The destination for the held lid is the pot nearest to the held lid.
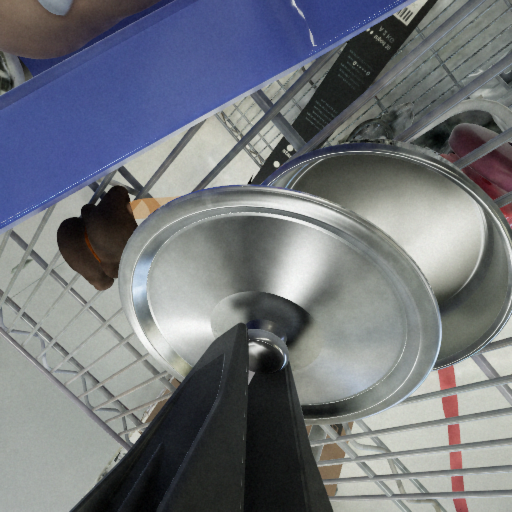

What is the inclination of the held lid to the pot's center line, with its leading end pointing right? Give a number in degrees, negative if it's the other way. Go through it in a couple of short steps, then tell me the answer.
Leading end at [268, 324]
10 mm back along its center line: [260, 348]
If it were straight, that would be at [255, 346]
The difference has a component of 5.9 px right
At about 3.36 px/mm, that's 5.9 / 3.36 = 1.8 mm
Its back end leans asin(1.8 / 10) = 10° that way, so its leading end points left
Final answer: -10
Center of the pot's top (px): [357, 279]
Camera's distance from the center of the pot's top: 14.4 cm
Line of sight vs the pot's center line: 37 degrees
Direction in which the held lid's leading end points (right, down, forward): [0.24, -0.58, 0.78]
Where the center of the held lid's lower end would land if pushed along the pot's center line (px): [301, 265]
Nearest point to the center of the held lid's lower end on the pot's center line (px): [334, 345]
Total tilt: 10 degrees
